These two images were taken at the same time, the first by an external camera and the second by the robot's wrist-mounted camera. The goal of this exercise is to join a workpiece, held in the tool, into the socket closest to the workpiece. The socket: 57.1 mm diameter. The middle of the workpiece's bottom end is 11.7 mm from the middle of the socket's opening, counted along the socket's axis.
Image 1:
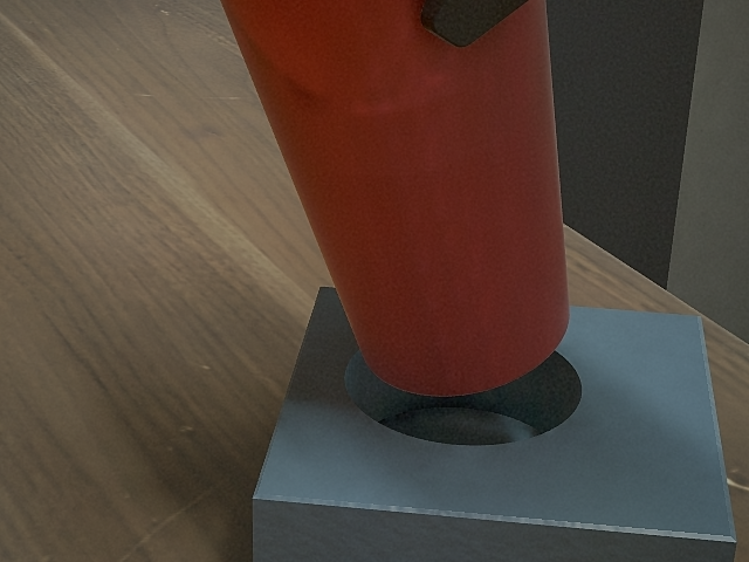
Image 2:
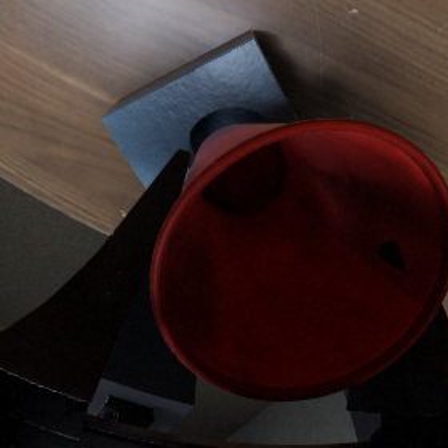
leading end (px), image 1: [464, 327]
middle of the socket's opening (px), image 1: [462, 380]
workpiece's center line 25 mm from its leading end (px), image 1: [445, 243]
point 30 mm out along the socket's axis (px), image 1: [470, 268]
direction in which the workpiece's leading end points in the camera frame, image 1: [0.21, 0.79, 0.57]
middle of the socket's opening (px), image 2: [234, 153]
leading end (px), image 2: [239, 169]
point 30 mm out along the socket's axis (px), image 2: [234, 177]
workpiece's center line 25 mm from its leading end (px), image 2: [246, 178]
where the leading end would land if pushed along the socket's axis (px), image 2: [239, 160]
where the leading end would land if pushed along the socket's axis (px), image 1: [462, 369]

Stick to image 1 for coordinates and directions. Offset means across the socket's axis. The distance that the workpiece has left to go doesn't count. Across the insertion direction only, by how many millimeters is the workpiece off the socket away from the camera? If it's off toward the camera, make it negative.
+5.0 mm

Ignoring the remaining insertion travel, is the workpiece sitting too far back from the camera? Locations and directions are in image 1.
Yes.

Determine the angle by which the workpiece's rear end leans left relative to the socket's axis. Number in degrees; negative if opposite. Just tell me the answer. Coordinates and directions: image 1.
13.2

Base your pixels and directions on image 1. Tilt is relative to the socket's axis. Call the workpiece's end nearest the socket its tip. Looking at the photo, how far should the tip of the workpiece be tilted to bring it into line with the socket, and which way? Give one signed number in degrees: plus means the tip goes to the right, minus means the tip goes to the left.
-13.2°

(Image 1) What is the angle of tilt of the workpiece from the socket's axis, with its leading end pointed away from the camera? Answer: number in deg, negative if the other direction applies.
10.0

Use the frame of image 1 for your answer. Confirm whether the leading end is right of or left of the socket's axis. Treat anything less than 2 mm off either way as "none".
none

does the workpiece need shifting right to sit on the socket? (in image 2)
no

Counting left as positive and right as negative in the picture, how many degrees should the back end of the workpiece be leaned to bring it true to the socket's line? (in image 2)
7.0°

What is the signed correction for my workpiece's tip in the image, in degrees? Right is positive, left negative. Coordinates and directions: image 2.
7.0°
